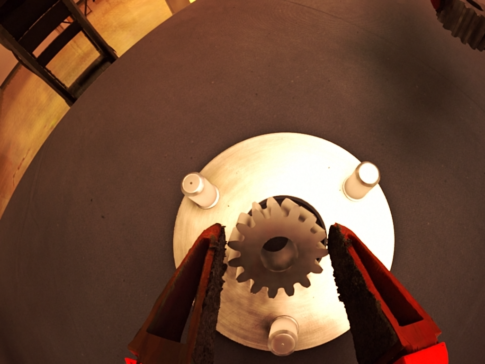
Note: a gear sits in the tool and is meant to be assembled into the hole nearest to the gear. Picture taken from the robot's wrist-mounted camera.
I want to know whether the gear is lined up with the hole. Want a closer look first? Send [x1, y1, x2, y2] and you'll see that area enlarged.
[190, 150, 370, 330]
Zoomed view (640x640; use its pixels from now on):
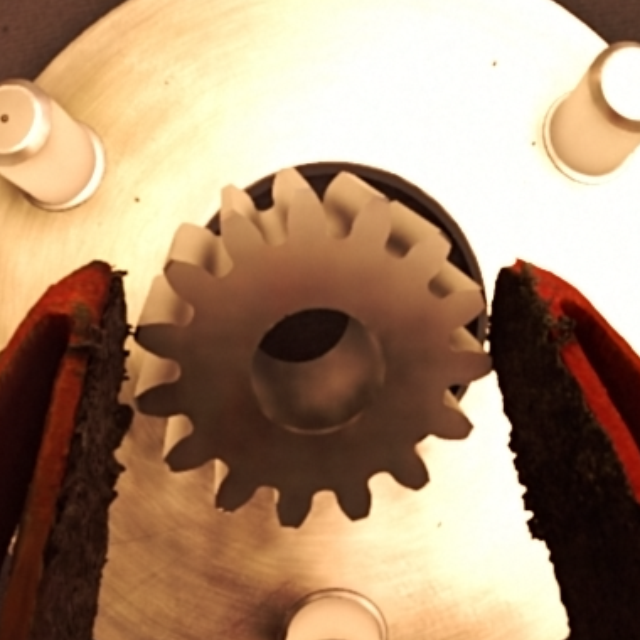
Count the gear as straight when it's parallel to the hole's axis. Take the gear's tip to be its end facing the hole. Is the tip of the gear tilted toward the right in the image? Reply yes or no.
no
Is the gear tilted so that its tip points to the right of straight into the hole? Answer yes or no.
no
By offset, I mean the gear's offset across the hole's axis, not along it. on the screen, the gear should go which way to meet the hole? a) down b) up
b
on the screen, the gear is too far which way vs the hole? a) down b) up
a
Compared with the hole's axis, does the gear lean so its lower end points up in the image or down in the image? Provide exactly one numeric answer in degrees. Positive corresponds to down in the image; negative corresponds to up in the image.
-21
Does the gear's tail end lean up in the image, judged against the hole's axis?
No
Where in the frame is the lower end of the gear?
(297, 312)
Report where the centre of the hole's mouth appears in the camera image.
(331, 313)
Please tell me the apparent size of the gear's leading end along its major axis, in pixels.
292
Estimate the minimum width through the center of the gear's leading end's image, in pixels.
276
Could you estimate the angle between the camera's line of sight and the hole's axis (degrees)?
5
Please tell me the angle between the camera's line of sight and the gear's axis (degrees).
17
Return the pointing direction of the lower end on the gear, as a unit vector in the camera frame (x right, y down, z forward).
[0.04, -0.03, 1.00]
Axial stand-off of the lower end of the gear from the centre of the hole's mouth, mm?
Unclear from nearly end-on: about 3 to 17 mm. A look from the side would help.
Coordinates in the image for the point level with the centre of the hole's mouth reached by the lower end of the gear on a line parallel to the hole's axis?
(302, 321)
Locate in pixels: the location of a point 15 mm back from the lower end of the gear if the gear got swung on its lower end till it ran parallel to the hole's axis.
(291, 301)
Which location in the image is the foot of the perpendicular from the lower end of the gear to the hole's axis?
(329, 303)
